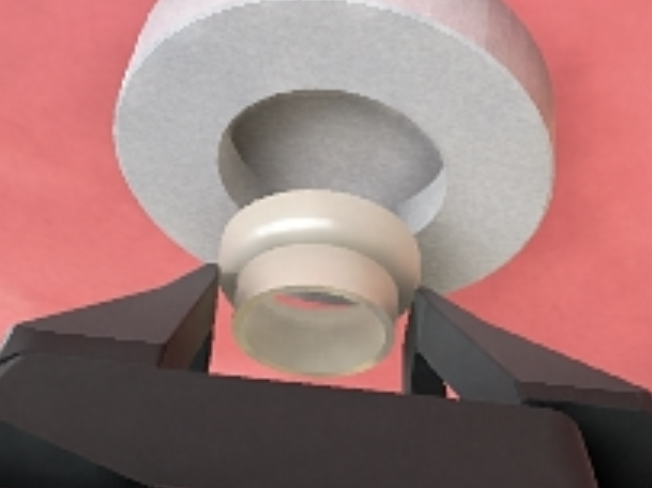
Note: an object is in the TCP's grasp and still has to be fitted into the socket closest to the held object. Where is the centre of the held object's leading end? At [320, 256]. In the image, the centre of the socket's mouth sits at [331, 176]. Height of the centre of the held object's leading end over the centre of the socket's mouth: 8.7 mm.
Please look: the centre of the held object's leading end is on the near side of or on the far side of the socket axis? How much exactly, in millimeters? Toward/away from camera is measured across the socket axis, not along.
13.1 mm to the far side

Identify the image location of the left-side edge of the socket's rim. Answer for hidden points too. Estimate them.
[216, 155]

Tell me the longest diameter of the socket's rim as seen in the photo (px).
231

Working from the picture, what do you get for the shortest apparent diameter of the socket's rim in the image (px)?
158

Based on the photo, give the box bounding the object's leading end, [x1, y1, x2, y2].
[221, 190, 419, 313]

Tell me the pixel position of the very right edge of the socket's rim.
[444, 197]

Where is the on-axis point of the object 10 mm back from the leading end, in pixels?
[316, 298]

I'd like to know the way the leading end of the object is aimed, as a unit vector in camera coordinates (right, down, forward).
[0.04, -0.82, 0.58]

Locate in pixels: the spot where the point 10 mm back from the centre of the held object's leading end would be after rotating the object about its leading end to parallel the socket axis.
[312, 297]
